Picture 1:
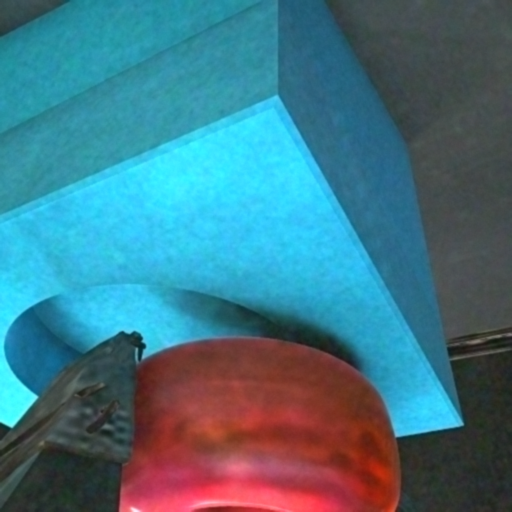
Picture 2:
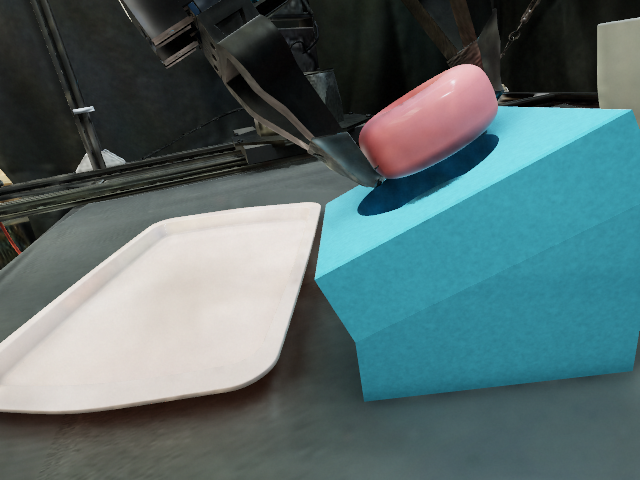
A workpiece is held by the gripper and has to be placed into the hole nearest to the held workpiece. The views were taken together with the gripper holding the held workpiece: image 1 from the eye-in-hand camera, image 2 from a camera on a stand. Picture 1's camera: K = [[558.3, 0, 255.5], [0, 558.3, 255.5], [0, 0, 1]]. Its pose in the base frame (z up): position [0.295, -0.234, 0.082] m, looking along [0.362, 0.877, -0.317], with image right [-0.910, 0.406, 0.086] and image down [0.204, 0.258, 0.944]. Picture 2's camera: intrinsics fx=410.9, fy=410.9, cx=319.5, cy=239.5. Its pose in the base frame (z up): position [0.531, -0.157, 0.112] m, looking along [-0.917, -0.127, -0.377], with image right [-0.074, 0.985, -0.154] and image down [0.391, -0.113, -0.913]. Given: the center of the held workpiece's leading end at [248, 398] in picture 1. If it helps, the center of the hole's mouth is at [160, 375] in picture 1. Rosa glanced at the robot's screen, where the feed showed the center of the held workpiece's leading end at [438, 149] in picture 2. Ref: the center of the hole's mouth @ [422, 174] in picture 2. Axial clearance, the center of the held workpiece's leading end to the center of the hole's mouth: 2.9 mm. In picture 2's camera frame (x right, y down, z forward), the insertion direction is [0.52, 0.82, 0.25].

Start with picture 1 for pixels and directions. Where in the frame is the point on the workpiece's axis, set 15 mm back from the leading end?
[244, 469]
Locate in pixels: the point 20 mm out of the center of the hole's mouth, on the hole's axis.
[145, 471]
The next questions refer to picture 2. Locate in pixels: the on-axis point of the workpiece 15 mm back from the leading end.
[422, 119]
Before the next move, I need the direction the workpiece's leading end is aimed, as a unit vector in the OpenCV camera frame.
[0.54, 0.81, 0.24]
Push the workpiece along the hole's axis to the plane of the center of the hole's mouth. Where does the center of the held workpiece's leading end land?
[441, 154]
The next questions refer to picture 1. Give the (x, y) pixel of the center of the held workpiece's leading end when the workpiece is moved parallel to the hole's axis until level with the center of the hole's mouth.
[248, 386]
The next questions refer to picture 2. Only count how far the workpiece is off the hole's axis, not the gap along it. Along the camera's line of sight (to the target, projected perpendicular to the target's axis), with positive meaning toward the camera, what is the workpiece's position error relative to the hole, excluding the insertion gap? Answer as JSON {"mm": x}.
{"mm": -15.9}
